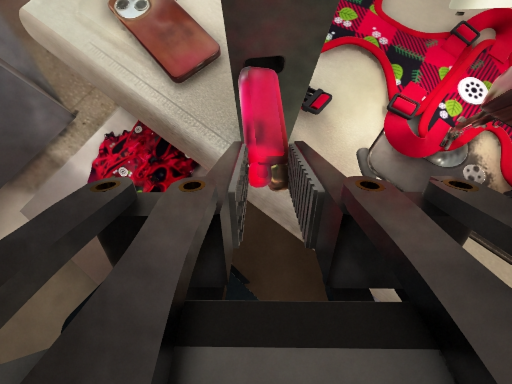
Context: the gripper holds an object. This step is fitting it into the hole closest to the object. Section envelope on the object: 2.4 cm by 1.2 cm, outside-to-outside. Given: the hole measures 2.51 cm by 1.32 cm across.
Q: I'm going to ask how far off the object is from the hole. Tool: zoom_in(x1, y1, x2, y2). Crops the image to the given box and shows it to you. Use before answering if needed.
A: zoom_in(160, 20, 350, 210)
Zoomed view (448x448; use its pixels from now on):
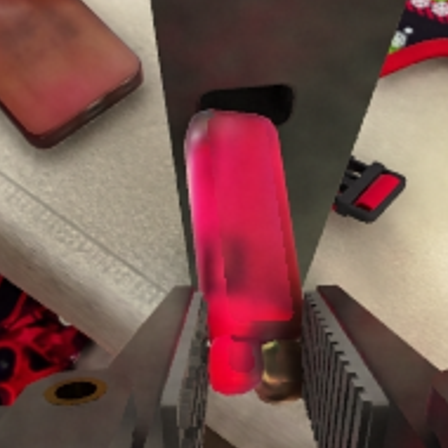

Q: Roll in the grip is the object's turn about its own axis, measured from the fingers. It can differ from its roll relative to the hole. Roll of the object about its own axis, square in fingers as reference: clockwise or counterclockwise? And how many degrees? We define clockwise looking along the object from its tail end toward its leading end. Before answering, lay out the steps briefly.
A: Across its leading end, its midline runs from (191, 120) to (265, 127)
Square in the fingers, that would run from (190, 128) to (266, 119)
So it's rolled about 14° clockwise
So: 14° clockwise

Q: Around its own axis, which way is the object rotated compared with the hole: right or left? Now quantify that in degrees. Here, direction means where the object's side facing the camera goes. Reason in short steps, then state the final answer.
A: Across its leading end, its midline runs from (191, 120) to (265, 127)
Matched to the hole, that would run from (190, 127) to (266, 120)
So it's rolled about 13° right
So: 13° right

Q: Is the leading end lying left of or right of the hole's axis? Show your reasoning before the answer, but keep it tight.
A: Leading end at (228, 123), hole at (246, 109)
Gap along the axis ≈ 5.5 mm
Pushed straight in, it lands at (226, 106)
Its miss has a component of 19.0 px left
Scale that way ≈ 3.8 px/mm
Offset = 19.0 / 3.8 = 5.0 mm
So: left

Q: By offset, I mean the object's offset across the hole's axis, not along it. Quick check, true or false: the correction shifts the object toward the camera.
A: False

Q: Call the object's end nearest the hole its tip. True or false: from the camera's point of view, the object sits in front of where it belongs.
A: True

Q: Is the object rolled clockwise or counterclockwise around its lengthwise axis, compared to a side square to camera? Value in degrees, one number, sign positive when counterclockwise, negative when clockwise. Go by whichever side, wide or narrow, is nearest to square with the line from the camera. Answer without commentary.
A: -19

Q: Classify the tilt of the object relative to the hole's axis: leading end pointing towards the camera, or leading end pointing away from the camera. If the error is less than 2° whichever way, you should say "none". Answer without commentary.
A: none

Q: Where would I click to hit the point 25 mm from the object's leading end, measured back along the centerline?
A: (239, 209)

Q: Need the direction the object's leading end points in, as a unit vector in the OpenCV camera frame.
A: [-0.11, -0.97, 0.20]

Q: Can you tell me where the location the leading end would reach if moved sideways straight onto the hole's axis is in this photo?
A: (248, 126)

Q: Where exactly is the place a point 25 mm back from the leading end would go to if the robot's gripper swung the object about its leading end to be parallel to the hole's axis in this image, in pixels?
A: (240, 208)
